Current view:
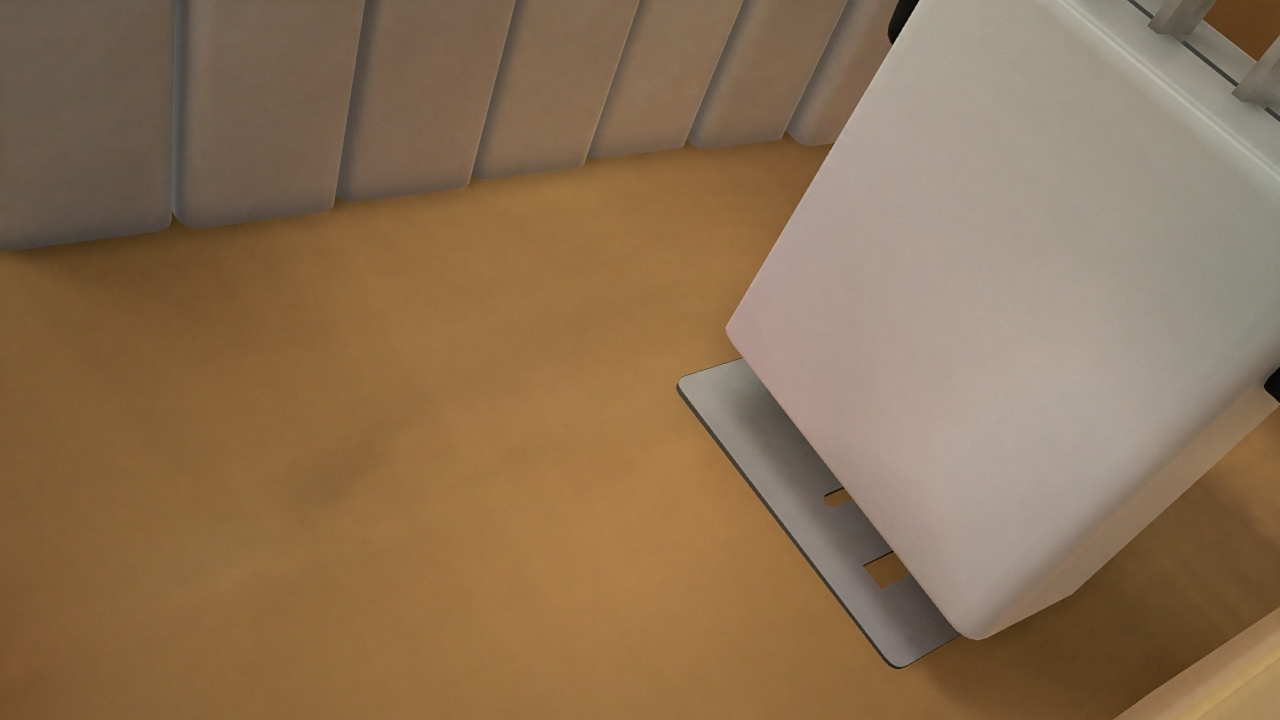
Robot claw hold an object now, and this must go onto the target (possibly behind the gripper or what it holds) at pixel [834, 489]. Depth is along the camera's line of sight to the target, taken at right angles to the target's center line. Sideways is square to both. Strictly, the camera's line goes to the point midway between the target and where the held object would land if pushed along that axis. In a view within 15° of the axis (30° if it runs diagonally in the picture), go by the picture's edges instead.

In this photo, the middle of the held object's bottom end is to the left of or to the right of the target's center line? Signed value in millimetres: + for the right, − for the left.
4

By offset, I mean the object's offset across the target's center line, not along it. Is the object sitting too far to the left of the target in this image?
No

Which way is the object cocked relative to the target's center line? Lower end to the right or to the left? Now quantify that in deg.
2 degrees left

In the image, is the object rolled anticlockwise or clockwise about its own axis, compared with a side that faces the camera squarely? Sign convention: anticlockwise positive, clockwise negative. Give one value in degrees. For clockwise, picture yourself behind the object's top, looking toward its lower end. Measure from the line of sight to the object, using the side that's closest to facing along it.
-21

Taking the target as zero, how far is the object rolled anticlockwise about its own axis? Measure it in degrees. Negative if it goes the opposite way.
-1

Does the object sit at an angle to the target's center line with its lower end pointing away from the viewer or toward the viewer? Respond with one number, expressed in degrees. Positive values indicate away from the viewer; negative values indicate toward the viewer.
-5

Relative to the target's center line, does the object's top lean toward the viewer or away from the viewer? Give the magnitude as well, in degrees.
5 degrees away

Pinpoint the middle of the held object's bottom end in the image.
(895, 452)

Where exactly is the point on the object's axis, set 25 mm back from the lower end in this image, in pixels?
(1000, 322)

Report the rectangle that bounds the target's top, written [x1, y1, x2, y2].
[671, 342, 1008, 673]

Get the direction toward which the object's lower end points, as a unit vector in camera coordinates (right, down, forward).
[-0.37, 0.68, 0.64]

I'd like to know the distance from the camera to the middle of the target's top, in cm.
16.5 cm

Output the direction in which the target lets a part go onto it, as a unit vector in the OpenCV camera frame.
[-0.30, 0.66, 0.69]

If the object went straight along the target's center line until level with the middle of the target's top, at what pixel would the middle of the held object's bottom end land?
(860, 499)

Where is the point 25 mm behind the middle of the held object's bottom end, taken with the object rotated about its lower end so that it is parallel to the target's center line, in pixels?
(989, 325)
